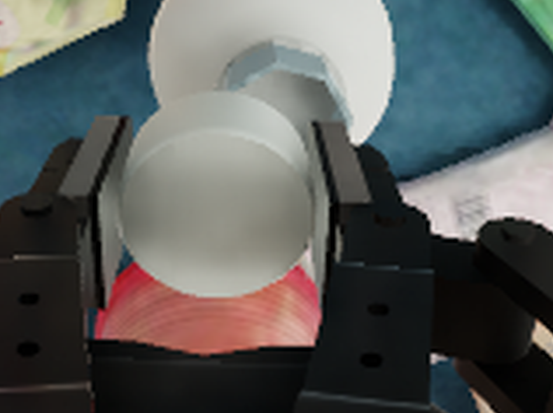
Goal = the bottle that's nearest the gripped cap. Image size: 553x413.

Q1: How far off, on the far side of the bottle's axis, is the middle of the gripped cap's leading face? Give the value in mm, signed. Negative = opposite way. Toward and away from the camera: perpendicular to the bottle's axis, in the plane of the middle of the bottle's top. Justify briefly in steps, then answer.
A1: Leading end at (217, 176), bottle at (284, 128)
Gap along the axis ≈ 19.0 mm
Pushed straight on, it lands at (218, 138)
Its miss has a component of 5.2 px to the far side
Scale that way ≈ 4.2 px/mm
Offset = 5.2 / 4.2 = 1.2 mm
Final answer: +1.2
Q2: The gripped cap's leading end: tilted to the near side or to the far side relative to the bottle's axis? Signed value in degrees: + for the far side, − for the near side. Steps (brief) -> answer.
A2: If it were straight, the gripped cap would be seen about 26° from end-on
It's seen about 28° from end-on
Its tail end leans 28 - 26 = 2° to the far side, so its leading end points to the near side
Final answer: -2
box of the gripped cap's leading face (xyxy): [126, 91, 309, 252]
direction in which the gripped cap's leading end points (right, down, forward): [-0.02, -0.28, 0.96]
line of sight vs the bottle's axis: 23 degrees
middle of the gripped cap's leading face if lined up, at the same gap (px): (290, 165)
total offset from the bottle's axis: 14.5 mm
